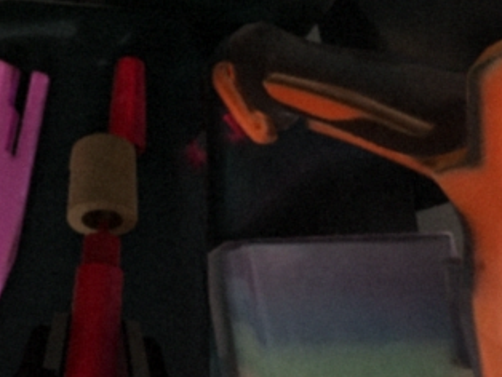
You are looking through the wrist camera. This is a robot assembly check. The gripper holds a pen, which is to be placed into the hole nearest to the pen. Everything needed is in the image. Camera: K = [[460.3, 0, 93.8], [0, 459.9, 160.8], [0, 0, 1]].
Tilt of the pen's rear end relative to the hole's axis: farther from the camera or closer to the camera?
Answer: Farther
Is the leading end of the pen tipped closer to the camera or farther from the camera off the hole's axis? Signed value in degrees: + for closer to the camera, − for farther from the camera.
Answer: 5
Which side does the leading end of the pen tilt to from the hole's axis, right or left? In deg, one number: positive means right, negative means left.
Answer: 3
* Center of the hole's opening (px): (102, 220)
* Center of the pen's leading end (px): (104, 220)
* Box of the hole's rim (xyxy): [81, 209, 123, 230]
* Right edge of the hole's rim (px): (123, 221)
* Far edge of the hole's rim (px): (101, 230)
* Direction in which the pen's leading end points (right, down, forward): [0.09, -0.84, 0.54]
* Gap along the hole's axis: 0.9 mm
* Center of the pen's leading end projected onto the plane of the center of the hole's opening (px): (104, 218)
